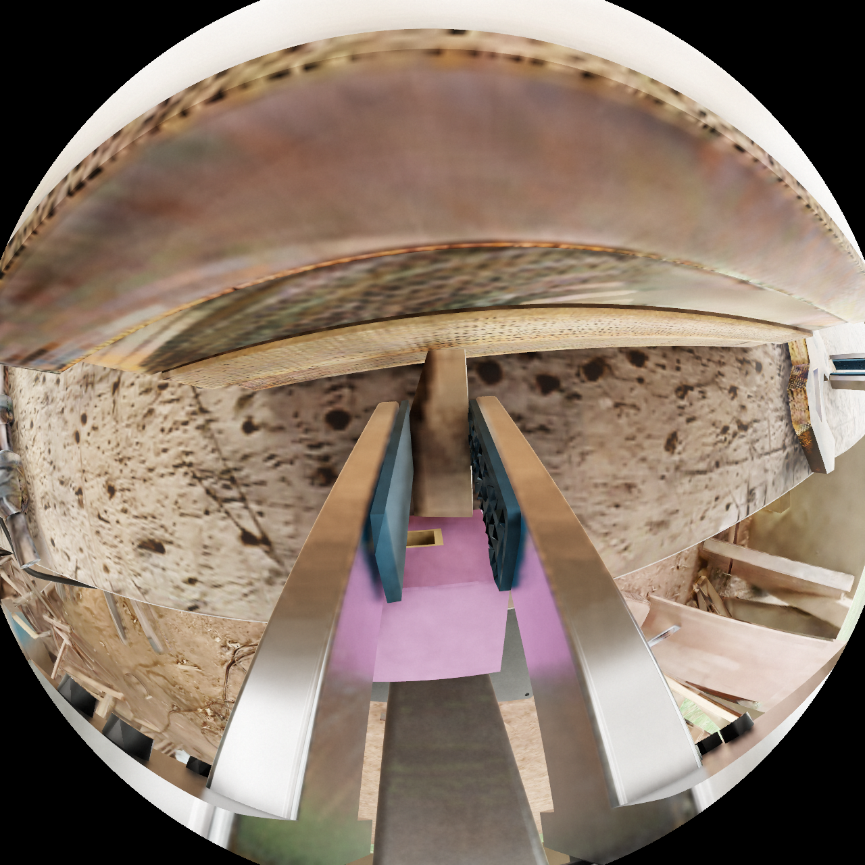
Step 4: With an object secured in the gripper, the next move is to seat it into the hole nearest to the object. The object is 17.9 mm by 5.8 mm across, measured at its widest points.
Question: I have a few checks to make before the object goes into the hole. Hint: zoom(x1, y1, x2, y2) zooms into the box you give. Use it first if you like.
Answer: zoom(350, 260, 680, 590)
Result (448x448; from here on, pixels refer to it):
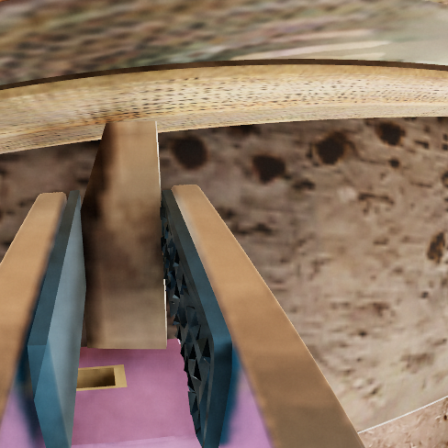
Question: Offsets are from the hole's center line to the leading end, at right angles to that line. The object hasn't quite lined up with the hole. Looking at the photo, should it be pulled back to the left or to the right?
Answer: It should be pulled back to the left.
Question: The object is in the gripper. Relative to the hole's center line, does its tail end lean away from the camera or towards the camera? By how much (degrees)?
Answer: 1° away
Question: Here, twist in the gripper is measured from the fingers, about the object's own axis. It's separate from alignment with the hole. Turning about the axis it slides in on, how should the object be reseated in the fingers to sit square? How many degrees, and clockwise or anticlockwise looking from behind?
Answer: 8 degrees anticlockwise
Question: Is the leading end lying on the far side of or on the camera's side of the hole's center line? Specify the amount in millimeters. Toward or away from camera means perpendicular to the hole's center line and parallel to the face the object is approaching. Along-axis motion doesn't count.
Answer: 5 mm to the far side
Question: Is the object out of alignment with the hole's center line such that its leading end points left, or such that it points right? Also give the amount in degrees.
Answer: 0°
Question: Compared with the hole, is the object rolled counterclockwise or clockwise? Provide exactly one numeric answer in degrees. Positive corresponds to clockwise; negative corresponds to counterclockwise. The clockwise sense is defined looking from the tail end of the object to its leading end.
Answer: 11
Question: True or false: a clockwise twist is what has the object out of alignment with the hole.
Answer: True
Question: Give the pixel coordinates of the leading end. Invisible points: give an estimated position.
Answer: (127, 343)
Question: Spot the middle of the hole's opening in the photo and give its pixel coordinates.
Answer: (70, 379)
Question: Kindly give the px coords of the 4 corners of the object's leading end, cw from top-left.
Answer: (92, 336), (167, 337), (166, 349), (87, 348)
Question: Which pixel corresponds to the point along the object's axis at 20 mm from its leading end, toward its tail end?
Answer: (123, 260)
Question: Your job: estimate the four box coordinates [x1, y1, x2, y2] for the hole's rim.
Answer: [25, 367, 115, 391]
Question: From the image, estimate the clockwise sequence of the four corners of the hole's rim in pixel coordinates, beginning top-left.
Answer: (29, 373), (113, 367), (115, 385), (25, 391)
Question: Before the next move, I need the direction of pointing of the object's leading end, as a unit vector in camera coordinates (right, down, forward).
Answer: [0.06, 0.97, 0.24]
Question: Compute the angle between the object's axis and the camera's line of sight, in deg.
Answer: 62
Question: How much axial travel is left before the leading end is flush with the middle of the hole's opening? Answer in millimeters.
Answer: 5 mm
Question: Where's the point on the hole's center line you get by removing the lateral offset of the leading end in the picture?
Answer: (68, 360)
